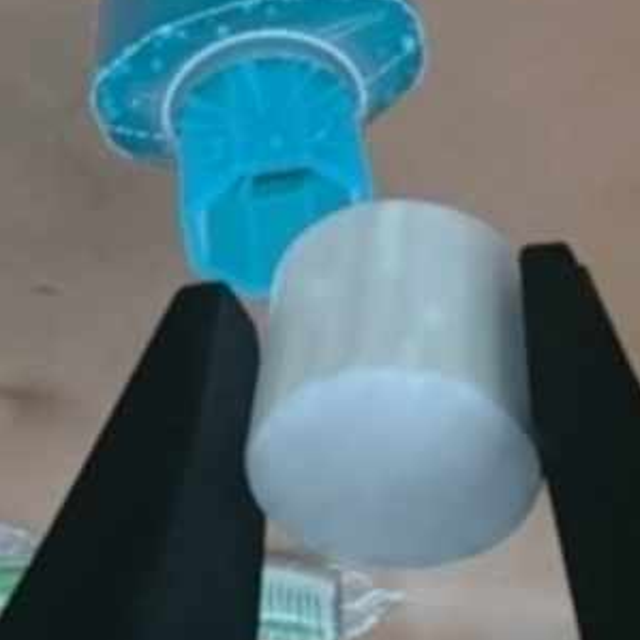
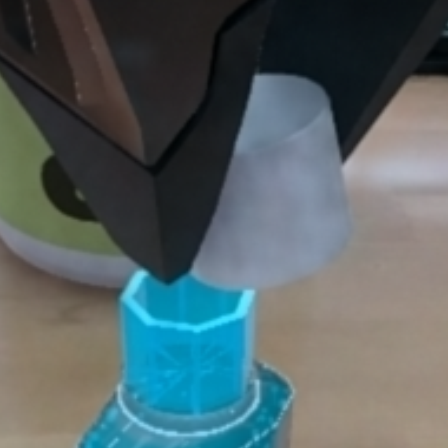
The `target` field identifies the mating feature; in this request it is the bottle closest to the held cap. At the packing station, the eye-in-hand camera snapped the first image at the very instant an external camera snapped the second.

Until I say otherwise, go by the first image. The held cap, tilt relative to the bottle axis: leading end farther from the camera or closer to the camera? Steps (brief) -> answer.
If it were straight, the held cap would be seen about 50° from end-on
It's seen about 44° from end-on
Its back end leans 50 - 44 = 6° closer to the camera, so its leading end points farther from the camera
Answer: farther
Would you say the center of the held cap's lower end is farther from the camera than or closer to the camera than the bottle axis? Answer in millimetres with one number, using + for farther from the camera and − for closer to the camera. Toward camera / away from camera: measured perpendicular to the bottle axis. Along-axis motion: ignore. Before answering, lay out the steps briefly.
The first image: leading end at [404, 301], bottle at [280, 227]
The second image: leading end at [267, 239], bottle at [188, 293]
Let g be the gap along the axis, d the offset away from the first image's camera, and s the offset to the right in the first image
s ≈ 9.6 mm
In the first image it looks 7.8 mm out along the axis: 0.71 g + 0.7 d - 0.05 s = 7.8
In the second image it looks 7.0 mm out along the axis: 0.84 g - 0.45 d + 0.3 s = 7.0
Solving: g = 7.3 mm, d = 4.4 mm
Answer: 4.4
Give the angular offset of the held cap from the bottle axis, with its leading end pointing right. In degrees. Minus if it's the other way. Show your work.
Leading end at [404, 301]
10 mm back along its center line: [398, 392]
If it were straight, that would be at [426, 398]
The difference has a component of 26.5 px left
At about 12.51 px/mm, that's 26.5 / 12.51 = 2.1 mm
Its back end leans asin(2.1 / 10) = 12° that way, so its leading end points right
Answer: 12
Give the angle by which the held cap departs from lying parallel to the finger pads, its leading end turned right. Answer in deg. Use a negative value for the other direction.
-1
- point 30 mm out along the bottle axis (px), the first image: [319, 548]
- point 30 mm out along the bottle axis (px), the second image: [186, 73]
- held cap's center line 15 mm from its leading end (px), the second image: [243, 136]
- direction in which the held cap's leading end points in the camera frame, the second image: [0.19, 0.77, 0.62]
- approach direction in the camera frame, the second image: [-0.05, 0.81, 0.59]
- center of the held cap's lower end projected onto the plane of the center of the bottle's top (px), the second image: [265, 286]
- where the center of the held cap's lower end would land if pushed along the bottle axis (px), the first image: [390, 240]
